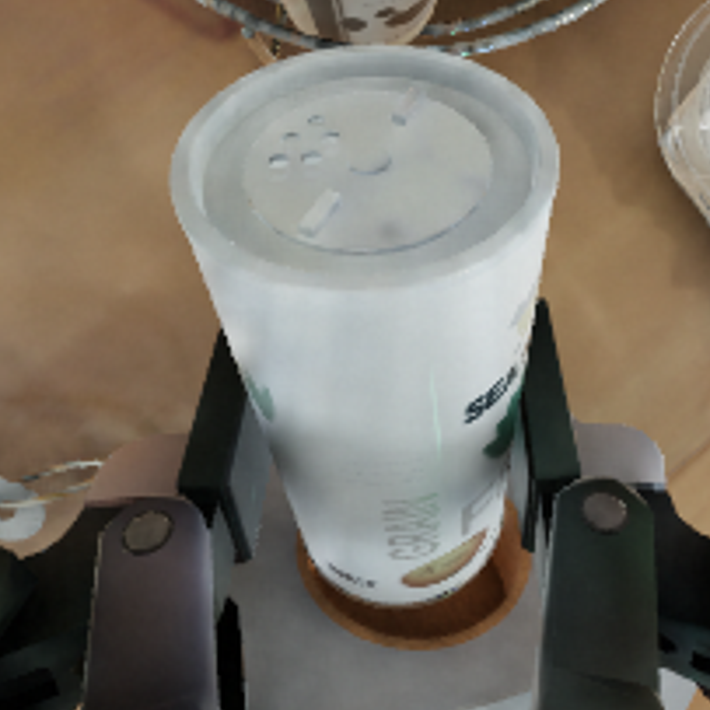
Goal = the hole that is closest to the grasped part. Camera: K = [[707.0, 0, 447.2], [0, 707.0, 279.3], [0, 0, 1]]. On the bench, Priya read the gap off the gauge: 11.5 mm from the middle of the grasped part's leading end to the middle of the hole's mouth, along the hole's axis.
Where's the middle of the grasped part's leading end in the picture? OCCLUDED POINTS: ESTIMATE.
(401, 502)
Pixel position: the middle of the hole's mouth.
(415, 538)
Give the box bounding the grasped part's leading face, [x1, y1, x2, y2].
[299, 413, 503, 609]
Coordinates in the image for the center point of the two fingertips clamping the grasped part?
(393, 337)
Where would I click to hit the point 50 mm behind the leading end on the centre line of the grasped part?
(388, 362)
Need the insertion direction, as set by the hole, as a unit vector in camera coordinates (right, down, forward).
[-0.11, 0.86, 0.50]
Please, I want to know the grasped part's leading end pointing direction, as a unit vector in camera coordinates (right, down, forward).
[-0.01, 0.66, 0.75]
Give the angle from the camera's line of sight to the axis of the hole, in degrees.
40 degrees
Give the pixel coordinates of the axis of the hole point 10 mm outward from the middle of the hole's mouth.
(419, 505)
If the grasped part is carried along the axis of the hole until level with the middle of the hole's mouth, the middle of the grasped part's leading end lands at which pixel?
(397, 540)
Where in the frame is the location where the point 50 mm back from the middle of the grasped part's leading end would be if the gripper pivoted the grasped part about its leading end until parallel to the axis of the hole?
(425, 294)
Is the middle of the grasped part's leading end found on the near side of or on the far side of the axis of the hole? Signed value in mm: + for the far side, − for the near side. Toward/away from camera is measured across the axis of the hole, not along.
-1
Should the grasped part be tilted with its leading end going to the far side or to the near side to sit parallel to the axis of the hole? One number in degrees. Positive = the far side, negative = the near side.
-19
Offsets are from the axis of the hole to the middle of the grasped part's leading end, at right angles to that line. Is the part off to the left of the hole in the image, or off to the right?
It's off to the left.
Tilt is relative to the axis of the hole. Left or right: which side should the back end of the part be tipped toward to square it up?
Right
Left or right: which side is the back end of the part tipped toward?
Left
